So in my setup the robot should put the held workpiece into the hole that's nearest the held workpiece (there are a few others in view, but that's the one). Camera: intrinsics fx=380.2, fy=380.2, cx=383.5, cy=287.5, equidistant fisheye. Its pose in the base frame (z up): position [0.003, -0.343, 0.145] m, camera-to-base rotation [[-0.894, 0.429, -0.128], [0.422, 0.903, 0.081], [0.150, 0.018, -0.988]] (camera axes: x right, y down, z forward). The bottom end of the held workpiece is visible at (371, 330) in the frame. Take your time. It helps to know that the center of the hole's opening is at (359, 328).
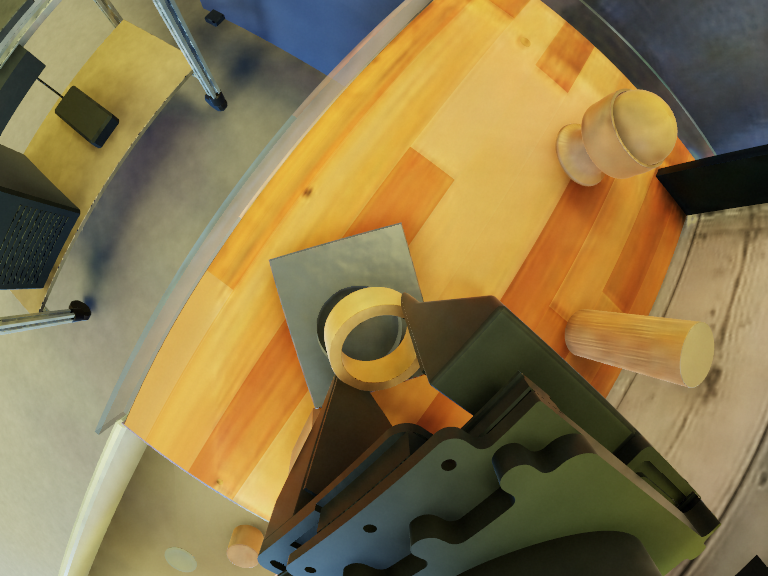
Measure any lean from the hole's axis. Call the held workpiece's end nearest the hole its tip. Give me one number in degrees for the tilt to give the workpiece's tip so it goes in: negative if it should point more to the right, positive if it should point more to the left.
-7°

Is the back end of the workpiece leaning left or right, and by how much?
Right, 7°

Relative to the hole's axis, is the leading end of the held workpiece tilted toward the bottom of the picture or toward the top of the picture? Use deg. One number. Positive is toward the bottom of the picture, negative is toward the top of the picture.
-23

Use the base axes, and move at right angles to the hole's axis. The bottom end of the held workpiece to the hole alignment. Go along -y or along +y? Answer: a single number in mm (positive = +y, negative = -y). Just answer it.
1

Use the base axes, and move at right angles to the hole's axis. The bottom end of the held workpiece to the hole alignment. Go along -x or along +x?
+x

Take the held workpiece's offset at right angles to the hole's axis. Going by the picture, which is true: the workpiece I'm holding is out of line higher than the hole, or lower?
higher

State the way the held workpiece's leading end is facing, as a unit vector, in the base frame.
[-0.05, -0.41, -0.91]

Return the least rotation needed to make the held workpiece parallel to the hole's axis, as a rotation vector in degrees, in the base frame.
[24, -3, 0]

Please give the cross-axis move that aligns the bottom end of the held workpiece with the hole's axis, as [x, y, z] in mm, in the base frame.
[3.7, 0.5, 0.0]
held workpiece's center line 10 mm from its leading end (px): (377, 343)
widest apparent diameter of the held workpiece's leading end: 96 px
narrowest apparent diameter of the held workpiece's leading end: 79 px
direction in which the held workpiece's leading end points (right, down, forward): [-0.27, -0.41, 0.87]
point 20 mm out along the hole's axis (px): (363, 334)
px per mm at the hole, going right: 2.1
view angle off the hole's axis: 9°

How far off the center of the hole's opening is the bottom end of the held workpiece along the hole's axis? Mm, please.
Unclear when looking along the axis: about 13 to 32 mm. A look from the side would settle it.
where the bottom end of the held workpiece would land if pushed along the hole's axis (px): (366, 324)
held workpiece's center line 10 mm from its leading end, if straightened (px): (374, 333)
